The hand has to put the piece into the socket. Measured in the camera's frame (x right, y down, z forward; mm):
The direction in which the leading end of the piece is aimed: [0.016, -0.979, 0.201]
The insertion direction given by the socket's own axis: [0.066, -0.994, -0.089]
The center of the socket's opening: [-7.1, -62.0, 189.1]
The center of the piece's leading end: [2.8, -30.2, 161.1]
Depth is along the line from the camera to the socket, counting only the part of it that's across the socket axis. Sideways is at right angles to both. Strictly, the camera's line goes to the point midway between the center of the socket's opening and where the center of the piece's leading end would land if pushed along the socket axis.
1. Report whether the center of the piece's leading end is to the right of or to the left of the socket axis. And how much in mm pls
right, 11.1 mm

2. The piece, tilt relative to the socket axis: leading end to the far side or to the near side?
far side

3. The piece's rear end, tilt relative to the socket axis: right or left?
right

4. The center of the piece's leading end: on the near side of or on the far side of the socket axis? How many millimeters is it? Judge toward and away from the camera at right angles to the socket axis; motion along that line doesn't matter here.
near side, 31.0 mm
